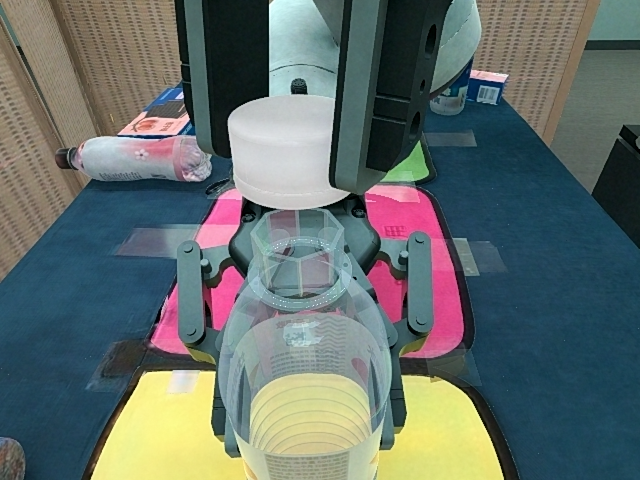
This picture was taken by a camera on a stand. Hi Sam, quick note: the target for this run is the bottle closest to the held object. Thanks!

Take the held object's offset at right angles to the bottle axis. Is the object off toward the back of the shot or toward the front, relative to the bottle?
Toward the back
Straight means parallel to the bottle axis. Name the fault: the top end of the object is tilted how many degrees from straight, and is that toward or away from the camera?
2.2 degrees away from the camera
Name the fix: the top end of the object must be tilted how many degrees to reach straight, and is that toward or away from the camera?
2.2 degrees toward the camera
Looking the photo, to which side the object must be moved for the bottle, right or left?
Left
